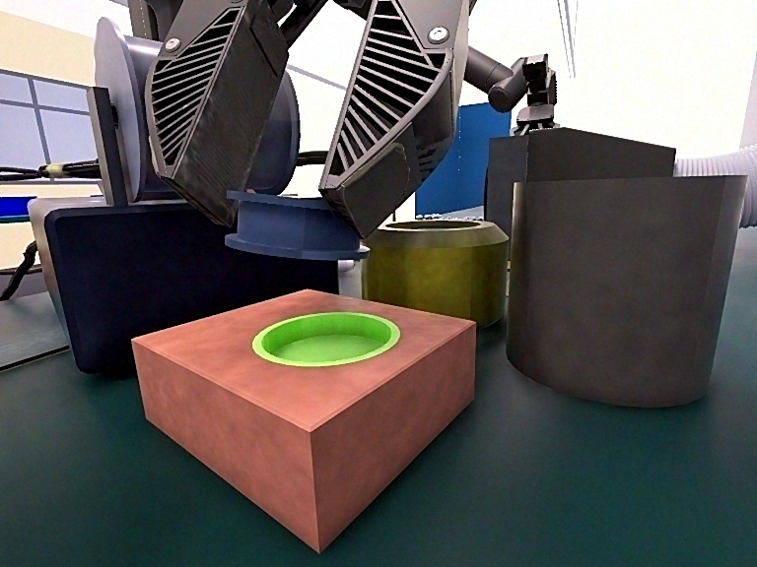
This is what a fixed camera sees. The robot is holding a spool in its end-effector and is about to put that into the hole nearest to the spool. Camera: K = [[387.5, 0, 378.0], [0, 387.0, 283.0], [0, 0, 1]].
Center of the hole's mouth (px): (327, 334)
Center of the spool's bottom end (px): (299, 248)
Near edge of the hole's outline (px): (331, 361)
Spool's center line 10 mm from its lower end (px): (302, 213)
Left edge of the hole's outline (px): (261, 340)
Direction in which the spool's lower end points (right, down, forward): [-0.11, 0.98, 0.19]
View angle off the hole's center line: 69 degrees
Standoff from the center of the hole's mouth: 31 mm
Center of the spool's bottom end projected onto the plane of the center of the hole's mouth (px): (307, 348)
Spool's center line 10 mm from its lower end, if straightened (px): (297, 213)
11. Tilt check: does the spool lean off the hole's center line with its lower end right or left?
Left
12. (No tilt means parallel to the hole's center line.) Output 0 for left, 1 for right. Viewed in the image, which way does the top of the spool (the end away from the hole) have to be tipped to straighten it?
0
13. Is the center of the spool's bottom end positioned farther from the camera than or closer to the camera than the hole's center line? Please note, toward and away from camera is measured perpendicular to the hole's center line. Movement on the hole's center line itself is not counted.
Closer
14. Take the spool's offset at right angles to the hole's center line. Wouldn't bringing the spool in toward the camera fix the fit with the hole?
No
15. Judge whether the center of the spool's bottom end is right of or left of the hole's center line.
Left
